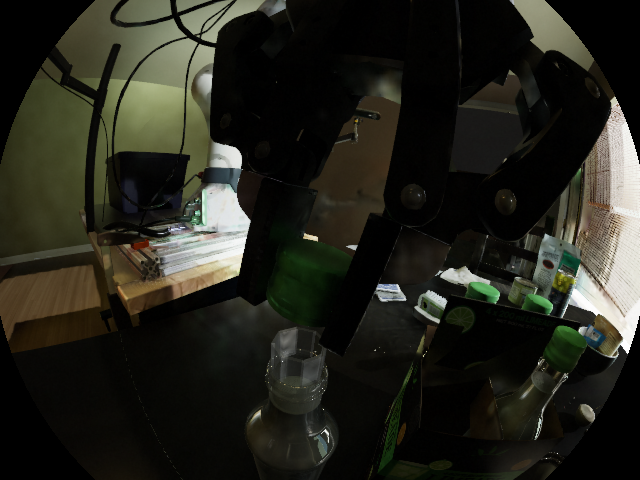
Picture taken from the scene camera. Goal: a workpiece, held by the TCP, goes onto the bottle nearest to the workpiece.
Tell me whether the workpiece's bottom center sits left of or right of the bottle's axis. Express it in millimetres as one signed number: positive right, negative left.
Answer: 0

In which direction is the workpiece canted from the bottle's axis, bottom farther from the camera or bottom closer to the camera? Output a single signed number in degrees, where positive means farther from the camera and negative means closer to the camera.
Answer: 1

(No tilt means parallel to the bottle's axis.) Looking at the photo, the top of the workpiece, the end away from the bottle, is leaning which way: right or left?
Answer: right

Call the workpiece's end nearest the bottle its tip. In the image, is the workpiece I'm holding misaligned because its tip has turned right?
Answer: No

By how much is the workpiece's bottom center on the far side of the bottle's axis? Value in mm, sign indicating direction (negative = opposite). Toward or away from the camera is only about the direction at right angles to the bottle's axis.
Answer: 0

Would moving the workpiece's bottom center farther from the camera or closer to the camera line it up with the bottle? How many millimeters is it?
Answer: 0 mm

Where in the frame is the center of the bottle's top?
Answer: x=299, y=343

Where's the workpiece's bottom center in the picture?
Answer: x=304, y=302

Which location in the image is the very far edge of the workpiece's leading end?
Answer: x=306, y=285

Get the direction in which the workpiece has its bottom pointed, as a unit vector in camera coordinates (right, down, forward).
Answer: [-0.31, 0.92, 0.24]

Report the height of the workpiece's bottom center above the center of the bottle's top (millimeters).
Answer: 17 mm

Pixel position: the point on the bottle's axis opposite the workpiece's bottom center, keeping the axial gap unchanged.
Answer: x=304, y=302

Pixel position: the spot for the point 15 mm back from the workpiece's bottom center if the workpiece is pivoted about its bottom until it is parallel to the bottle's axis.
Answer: x=309, y=258

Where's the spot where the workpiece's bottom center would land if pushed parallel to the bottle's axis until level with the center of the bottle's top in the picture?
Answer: x=300, y=343
